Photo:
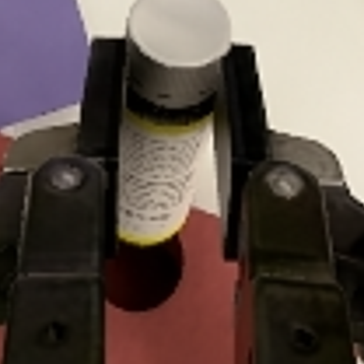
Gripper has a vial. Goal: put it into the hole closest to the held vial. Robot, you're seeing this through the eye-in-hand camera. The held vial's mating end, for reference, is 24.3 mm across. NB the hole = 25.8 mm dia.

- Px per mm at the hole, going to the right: 3.6
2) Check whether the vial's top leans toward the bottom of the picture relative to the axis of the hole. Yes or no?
No
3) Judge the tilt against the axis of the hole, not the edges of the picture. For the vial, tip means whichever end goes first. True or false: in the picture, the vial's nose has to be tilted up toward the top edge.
True
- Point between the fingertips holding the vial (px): (171, 79)
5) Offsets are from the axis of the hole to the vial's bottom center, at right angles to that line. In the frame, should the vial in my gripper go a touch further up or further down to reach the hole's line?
down
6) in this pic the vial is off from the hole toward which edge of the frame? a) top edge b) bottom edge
a
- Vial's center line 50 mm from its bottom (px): (164, 101)
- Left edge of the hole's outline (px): (90, 260)
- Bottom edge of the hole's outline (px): (136, 312)
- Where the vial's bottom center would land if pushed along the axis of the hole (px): (144, 224)
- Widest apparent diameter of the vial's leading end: 90 px
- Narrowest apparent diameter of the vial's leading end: 86 px
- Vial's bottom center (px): (143, 203)
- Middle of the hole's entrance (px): (137, 260)
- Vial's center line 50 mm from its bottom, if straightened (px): (139, 135)
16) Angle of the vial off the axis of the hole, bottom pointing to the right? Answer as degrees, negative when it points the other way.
-6
